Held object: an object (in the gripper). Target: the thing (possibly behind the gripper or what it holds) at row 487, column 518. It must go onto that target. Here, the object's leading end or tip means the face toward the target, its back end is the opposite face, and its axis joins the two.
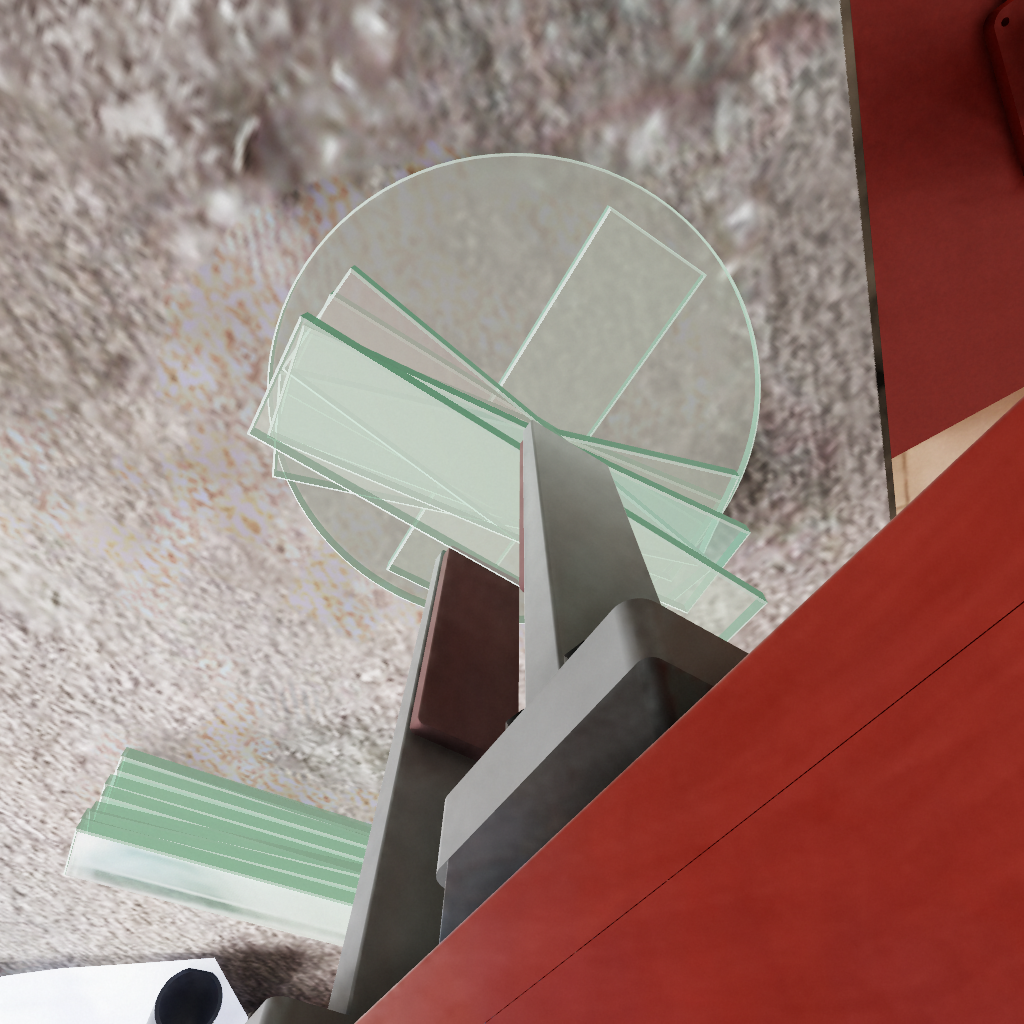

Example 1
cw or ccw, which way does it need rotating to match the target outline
ccw

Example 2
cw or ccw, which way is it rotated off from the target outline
cw

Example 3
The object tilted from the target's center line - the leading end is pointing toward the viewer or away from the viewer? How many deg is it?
Away, 2°

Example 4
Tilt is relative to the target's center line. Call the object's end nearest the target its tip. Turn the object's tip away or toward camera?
toward

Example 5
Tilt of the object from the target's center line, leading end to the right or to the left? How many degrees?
Right, 4°

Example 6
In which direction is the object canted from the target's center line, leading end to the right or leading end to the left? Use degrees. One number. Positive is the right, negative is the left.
4
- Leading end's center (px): (518, 513)
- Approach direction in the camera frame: [0.00, -0.48, 0.88]
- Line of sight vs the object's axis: 27°
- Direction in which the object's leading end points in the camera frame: [0.06, -0.45, 0.89]
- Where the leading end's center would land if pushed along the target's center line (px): (518, 488)
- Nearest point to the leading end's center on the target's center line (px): (519, 512)
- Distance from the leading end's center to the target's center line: 0 mm
